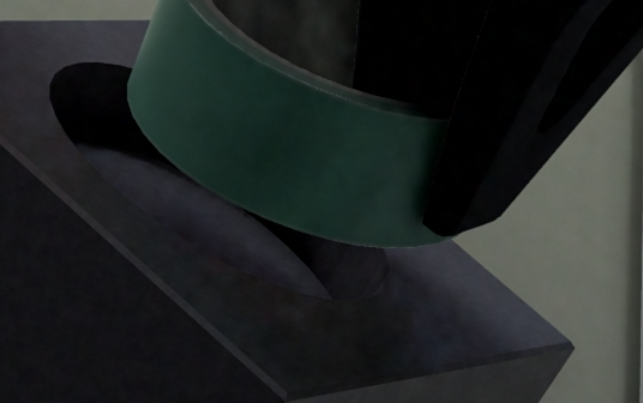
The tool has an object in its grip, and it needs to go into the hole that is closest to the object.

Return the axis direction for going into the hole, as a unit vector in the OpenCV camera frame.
[-0.51, 0.82, 0.27]

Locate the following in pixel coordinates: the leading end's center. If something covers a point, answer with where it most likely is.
[303, 144]

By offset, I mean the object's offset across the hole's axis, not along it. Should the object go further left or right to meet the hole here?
left

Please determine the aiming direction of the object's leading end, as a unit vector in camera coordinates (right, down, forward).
[-0.33, 0.87, 0.37]

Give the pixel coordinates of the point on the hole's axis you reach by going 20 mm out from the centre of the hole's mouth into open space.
[307, 40]

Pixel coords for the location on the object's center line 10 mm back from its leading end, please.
[332, 71]

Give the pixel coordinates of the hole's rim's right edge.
[387, 283]

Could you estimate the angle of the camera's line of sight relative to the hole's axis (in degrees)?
70°

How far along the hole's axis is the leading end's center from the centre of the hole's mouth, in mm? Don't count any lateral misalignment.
10.9 mm

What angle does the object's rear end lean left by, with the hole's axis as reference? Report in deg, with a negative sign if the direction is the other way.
10

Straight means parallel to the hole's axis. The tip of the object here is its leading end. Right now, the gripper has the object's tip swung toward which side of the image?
Right

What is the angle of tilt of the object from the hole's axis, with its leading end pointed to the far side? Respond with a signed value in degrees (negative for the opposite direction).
7

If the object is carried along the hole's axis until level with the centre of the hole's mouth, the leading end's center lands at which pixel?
[256, 220]

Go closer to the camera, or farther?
Farther.

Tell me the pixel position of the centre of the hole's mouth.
[221, 178]

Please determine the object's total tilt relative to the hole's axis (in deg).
12°
